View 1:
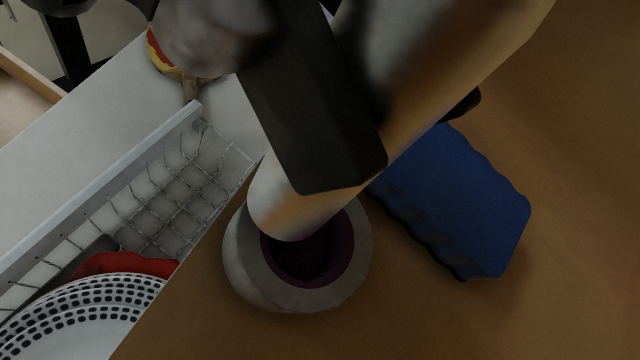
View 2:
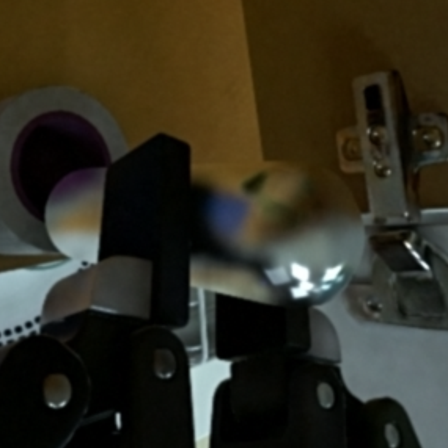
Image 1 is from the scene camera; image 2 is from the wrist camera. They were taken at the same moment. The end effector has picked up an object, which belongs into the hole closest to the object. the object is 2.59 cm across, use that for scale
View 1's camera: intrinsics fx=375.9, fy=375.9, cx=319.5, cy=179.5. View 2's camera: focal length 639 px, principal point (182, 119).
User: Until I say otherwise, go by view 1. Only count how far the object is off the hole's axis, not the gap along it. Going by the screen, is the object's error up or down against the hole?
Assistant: The error is up on the screen.
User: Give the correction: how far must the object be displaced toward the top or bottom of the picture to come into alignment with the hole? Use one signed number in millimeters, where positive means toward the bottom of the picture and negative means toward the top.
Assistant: +8.0 mm
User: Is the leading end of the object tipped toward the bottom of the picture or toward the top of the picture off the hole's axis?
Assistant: Down
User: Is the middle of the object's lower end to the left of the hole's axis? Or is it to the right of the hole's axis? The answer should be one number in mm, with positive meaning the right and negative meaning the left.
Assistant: -11.7
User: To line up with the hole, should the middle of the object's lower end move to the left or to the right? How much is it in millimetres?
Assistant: 11.7 mm right
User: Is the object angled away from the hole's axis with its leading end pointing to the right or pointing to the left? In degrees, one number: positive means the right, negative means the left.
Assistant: 0
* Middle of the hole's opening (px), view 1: (309, 236)
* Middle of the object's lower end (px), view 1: (285, 204)
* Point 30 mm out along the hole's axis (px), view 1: (345, 218)
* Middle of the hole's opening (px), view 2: (64, 167)
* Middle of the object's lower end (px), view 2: (85, 213)
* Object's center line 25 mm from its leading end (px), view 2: (129, 217)
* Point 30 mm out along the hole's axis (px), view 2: (123, 156)
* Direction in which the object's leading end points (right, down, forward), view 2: [-0.57, 0.08, 0.82]
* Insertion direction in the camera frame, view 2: [-0.66, 0.16, 0.73]
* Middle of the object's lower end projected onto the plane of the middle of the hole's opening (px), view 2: (67, 215)
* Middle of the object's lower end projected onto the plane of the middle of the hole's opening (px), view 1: (277, 211)
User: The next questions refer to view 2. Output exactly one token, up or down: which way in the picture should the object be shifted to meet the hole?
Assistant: up
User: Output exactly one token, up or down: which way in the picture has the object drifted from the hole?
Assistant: down
